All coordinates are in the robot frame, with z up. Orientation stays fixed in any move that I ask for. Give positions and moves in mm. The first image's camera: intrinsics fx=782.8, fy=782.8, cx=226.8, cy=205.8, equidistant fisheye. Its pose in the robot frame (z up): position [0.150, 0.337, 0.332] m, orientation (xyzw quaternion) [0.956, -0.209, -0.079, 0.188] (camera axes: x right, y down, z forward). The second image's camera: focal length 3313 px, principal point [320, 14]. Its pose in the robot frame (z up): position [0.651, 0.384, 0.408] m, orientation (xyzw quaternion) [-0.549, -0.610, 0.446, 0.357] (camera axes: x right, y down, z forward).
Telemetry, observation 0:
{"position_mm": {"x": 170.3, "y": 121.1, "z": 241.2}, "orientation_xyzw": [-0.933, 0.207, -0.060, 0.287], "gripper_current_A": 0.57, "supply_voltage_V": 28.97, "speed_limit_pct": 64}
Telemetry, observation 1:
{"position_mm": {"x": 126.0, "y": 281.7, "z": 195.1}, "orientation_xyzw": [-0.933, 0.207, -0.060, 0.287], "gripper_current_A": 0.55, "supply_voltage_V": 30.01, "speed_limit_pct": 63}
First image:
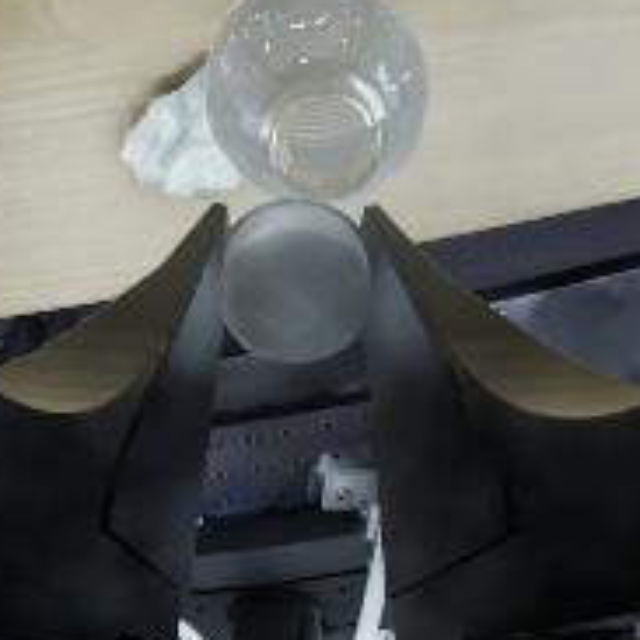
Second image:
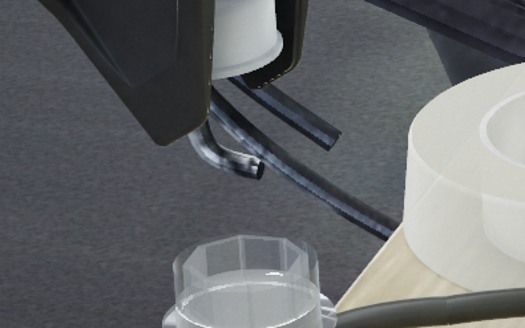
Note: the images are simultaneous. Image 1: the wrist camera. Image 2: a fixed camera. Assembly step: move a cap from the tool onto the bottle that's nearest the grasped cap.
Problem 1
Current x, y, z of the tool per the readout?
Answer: {"x": 126.0, "y": 281.7, "z": 195.1}
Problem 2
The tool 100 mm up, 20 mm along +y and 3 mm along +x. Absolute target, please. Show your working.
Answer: Now at {"x": 126.0, "y": 281.7, "z": 195.1}
Move by {"x": 3.0, "y": 20.0, "z": 100.0}
x: 126.0 + 3.0 = 129.0
y: 281.7 + 20.0 = 301.7
z: 195.1 + 100.0 = 295.1
Final answer: {"x": 129.0, "y": 301.7, "z": 295.1}
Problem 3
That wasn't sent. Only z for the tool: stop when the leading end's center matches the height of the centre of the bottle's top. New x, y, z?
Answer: {"x": 126.0, "y": 281.7, "z": 160.1}
